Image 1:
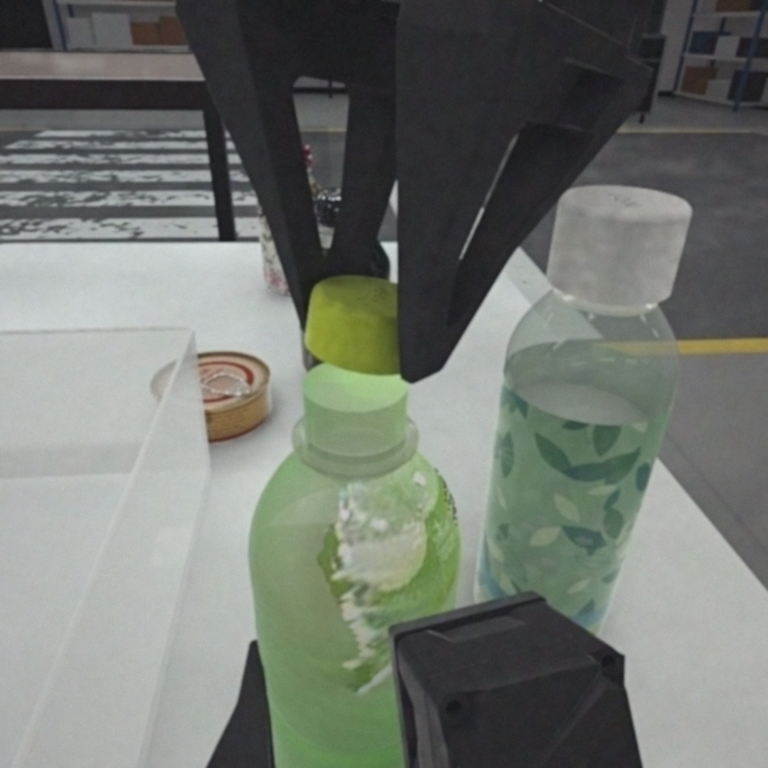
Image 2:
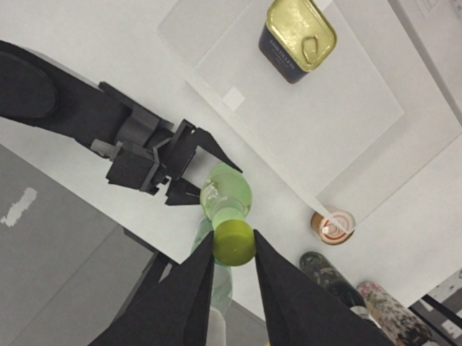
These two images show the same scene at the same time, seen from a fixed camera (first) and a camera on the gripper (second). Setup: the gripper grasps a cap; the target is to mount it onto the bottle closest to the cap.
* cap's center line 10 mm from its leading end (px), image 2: (234, 247)
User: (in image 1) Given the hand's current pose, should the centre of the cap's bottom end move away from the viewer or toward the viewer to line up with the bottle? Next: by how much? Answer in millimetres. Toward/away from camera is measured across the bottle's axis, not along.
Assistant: 7.9 mm toward
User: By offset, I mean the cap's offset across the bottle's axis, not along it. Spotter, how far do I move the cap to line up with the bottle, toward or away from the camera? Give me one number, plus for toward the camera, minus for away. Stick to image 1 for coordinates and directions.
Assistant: +7.9 mm
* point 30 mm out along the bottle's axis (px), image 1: (354, 263)
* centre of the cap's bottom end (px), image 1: (365, 347)
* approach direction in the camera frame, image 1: [-0.02, 0.86, 0.51]
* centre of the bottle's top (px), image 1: (355, 382)
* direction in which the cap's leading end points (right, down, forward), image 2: [0.01, -0.33, 0.95]
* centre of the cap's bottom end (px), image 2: (233, 235)
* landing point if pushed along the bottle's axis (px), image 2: (233, 231)
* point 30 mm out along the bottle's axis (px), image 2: (231, 251)
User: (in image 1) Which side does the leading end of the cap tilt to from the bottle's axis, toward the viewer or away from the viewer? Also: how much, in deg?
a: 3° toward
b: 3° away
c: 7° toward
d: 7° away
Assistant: a
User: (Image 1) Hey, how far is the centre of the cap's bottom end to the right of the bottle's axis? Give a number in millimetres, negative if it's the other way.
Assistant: 2.5
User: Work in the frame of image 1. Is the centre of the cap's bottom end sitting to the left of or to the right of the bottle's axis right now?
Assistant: right
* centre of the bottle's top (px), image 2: (228, 222)
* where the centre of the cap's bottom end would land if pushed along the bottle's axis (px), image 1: (365, 366)
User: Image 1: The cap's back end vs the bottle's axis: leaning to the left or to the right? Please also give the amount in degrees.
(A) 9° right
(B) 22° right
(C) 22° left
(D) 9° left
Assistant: A
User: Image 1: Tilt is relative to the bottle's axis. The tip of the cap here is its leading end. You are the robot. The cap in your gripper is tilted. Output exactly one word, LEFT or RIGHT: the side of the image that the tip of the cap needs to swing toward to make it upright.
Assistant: RIGHT
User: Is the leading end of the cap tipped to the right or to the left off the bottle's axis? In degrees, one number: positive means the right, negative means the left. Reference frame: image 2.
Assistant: 6
